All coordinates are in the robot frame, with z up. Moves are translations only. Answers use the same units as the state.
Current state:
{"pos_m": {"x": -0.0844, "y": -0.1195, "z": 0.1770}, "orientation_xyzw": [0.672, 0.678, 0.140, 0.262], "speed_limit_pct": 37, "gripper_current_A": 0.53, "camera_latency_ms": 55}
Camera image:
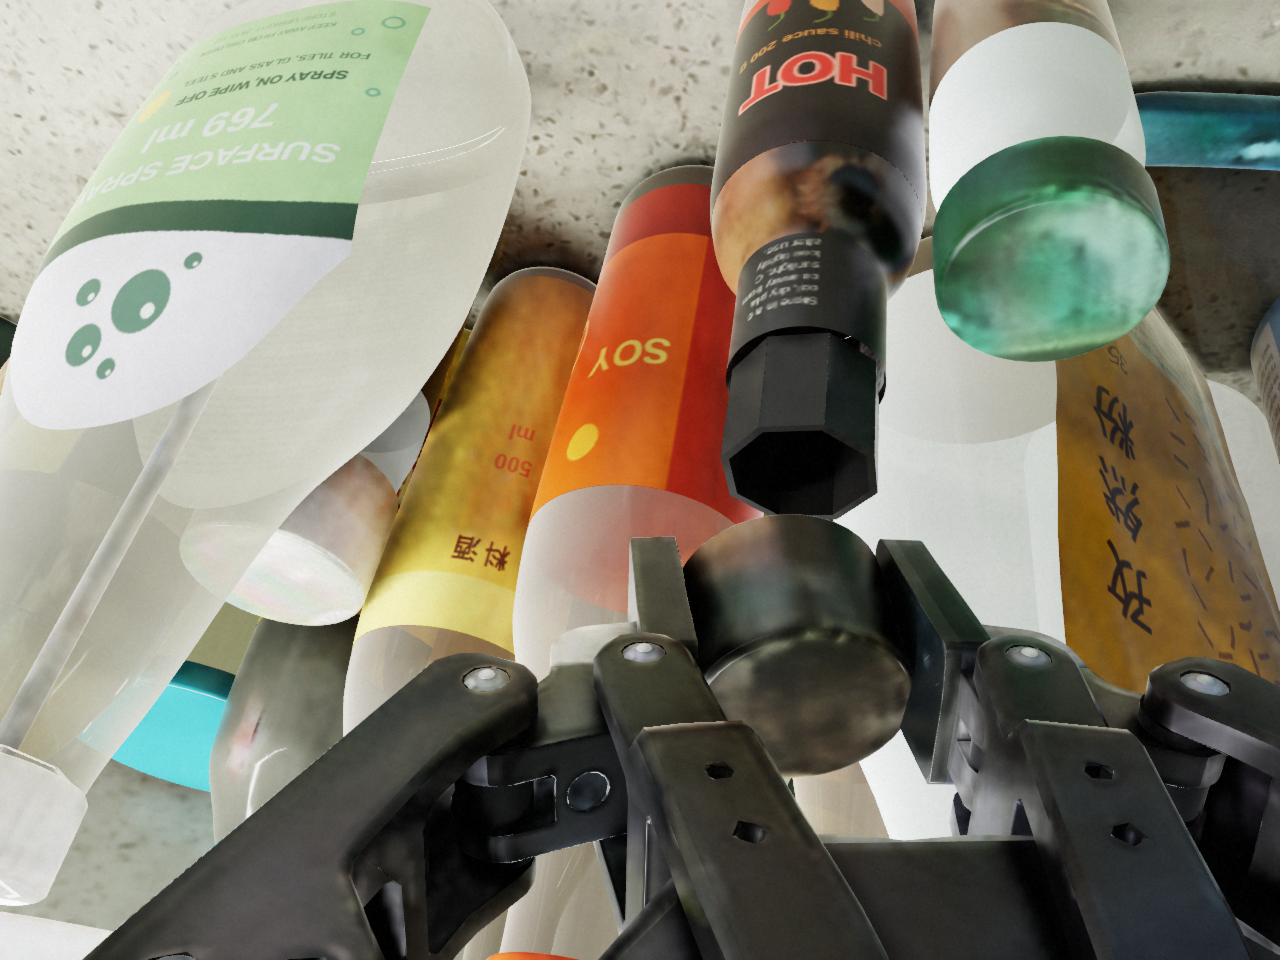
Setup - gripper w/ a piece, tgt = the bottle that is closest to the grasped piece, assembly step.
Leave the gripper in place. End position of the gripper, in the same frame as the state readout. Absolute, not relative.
{"x": -0.0844, "y": -0.1195, "z": 0.1770}
